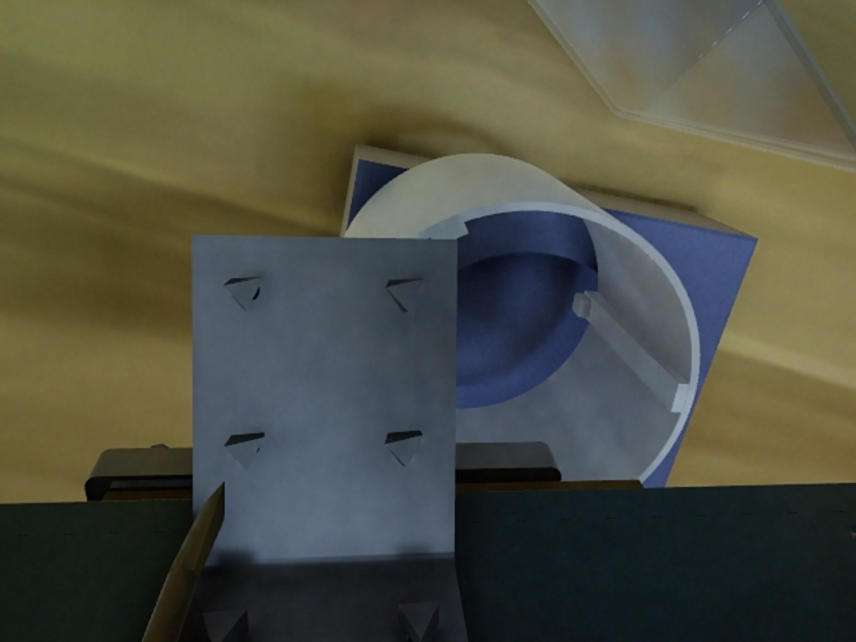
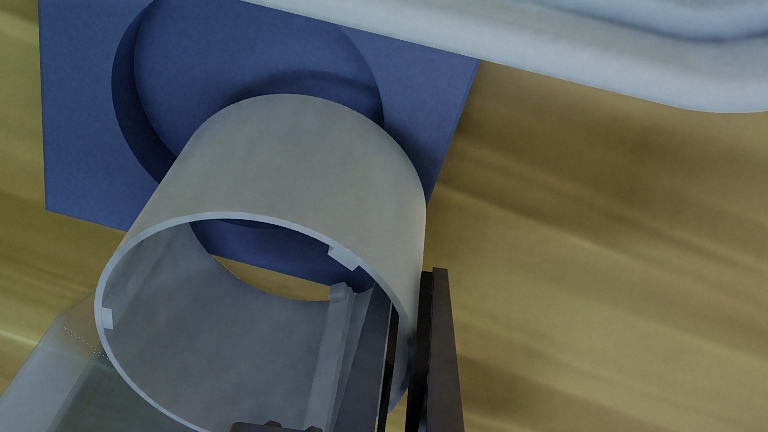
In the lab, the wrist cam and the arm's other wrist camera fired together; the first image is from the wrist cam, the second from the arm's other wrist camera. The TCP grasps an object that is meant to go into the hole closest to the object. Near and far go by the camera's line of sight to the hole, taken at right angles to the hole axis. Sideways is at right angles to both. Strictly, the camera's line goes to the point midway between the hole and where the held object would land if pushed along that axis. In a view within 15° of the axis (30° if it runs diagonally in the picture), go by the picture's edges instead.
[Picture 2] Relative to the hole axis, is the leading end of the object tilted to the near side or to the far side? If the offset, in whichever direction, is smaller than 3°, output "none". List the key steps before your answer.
If it were straight, the object would be seen about 37° from end-on
It's seen about 36° from end-on
Its back end leans 37 - 36 = 1° to the near side, so its leading end points to the far side
Answer: none
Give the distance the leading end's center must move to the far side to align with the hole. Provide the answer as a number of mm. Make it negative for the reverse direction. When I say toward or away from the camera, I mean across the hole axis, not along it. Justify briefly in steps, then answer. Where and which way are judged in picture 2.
Picture 2: leading end at (300, 210), hole at (247, 118)
Picture 1: leading end at (470, 293), hole at (516, 379)
Let g be the gap along the axis, d the offset away from picture 2's camera, and s the offset to the right in picture 2
s ≈ 26.7 mm
In picture 2 it looks 17.6 mm out along the axis: 0.53 g + 0.84 d - 0.09 s = 17.6
In picture 1 it looks -29.0 mm out along the axis: 0.49 g - 0.55 d - 0.68 s = -29.0
Solving: g = 2.7 mm, d = 22.1 mm
Answer: -22.1
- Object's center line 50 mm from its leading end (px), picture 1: (505, 365)
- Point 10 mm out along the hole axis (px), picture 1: (524, 393)
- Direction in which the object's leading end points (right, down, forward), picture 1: [-0.10, -0.37, 0.92]
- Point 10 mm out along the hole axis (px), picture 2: (238, 134)
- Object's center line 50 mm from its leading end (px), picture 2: (265, 313)
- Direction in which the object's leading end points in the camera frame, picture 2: [0.09, -0.56, 0.82]
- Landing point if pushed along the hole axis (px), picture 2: (301, 205)
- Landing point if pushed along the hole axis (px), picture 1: (469, 290)
